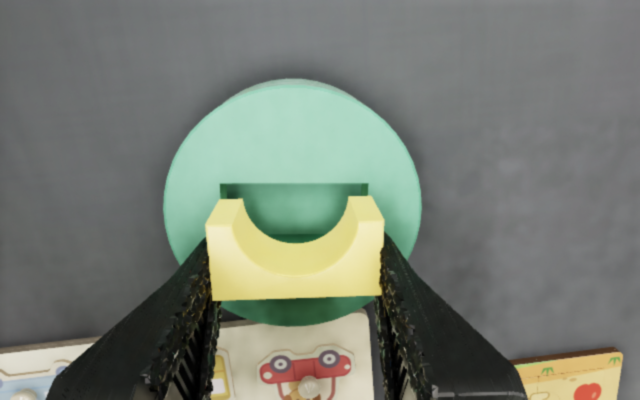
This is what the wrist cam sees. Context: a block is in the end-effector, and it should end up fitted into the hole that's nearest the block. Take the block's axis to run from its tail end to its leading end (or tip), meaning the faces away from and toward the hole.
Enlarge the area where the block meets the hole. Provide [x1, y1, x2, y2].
[150, 80, 410, 340]
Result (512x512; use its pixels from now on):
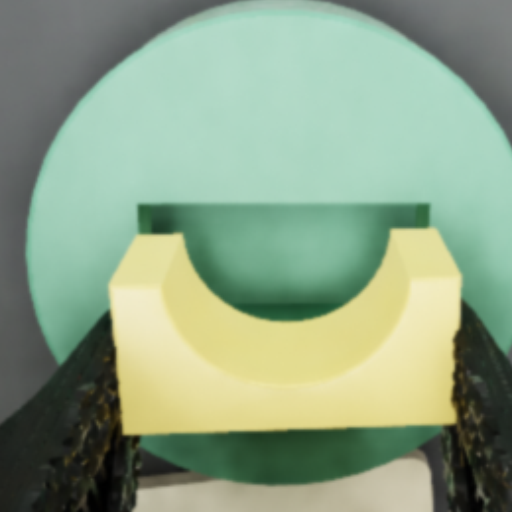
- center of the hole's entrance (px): (285, 271)
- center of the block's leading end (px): (289, 296)
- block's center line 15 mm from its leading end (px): (288, 326)
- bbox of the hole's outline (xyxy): [136, 203, 430, 336]
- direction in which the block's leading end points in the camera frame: [-0.05, -0.30, 0.95]
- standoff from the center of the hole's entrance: 0.0089 m
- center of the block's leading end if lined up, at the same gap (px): (285, 287)
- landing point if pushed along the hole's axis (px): (288, 279)
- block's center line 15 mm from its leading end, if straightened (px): (290, 327)

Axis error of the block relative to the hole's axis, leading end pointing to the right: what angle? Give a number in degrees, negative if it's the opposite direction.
+1

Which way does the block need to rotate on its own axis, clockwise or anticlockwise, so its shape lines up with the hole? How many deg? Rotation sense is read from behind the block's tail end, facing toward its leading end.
1° clockwise

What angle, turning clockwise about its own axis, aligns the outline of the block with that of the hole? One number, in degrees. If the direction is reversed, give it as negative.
+1

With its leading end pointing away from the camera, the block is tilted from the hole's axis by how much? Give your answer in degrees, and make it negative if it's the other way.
+1

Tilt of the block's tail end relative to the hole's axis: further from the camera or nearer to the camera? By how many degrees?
1° nearer

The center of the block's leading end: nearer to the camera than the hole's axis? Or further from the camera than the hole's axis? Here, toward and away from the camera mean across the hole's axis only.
further

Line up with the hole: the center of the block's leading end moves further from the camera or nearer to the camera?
nearer
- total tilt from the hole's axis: 1°
